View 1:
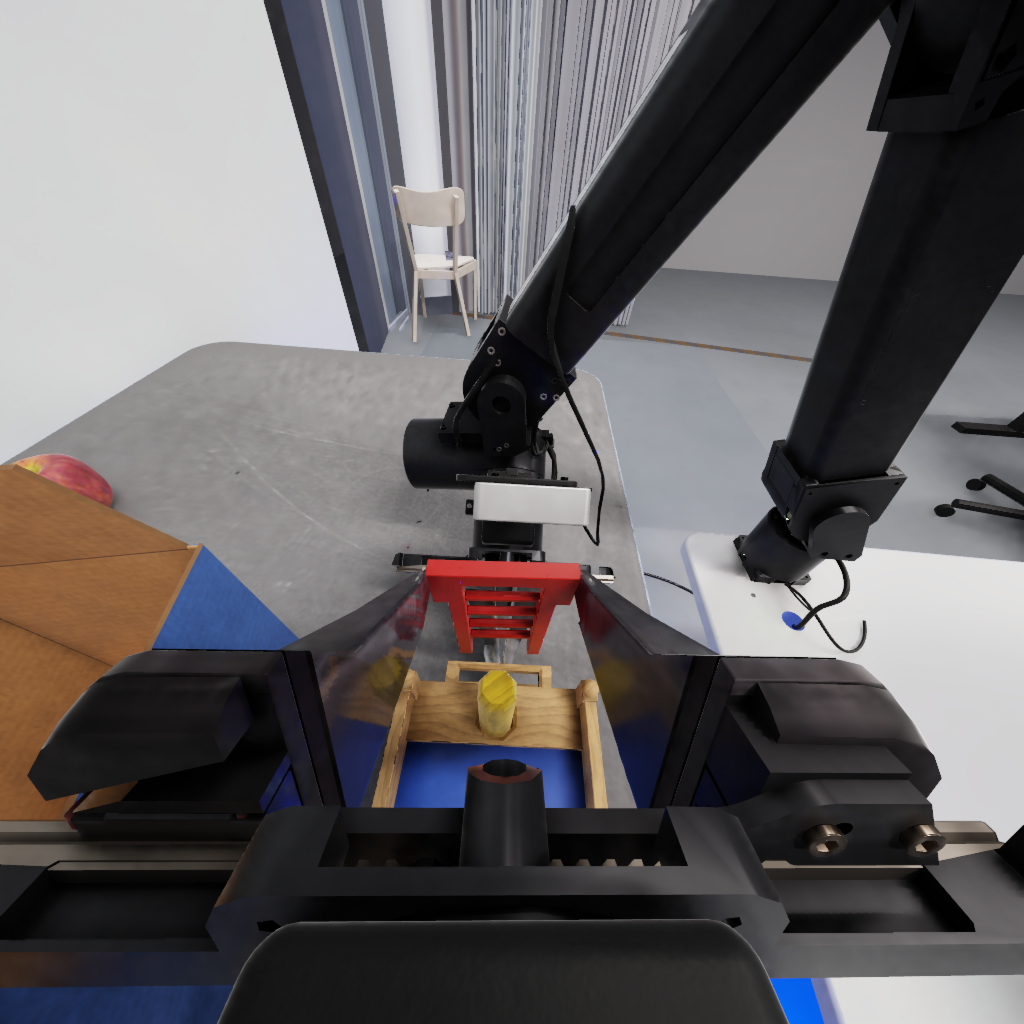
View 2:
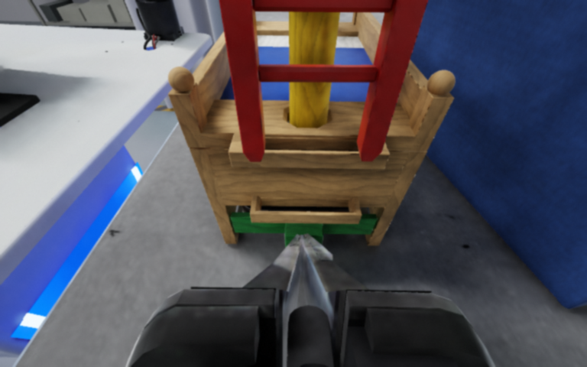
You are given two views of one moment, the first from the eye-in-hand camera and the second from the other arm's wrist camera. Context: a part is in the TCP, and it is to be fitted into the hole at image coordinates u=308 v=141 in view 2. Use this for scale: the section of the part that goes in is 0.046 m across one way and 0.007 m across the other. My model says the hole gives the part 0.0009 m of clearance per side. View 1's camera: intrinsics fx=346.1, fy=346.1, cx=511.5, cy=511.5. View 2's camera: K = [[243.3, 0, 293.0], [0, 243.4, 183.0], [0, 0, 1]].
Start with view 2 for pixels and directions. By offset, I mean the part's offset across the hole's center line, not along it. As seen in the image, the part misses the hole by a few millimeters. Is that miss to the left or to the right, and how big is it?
To the right, 1 mm
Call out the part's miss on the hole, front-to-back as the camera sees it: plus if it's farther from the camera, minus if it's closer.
-14 mm
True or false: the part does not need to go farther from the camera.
False
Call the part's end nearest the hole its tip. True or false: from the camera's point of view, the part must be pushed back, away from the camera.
True
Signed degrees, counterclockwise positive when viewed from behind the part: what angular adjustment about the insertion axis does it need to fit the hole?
-2
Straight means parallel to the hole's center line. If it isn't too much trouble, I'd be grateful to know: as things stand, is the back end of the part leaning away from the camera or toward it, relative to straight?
Away
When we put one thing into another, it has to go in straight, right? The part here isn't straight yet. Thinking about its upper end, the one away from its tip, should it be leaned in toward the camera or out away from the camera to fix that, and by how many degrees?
In toward the camera, 4 degrees.
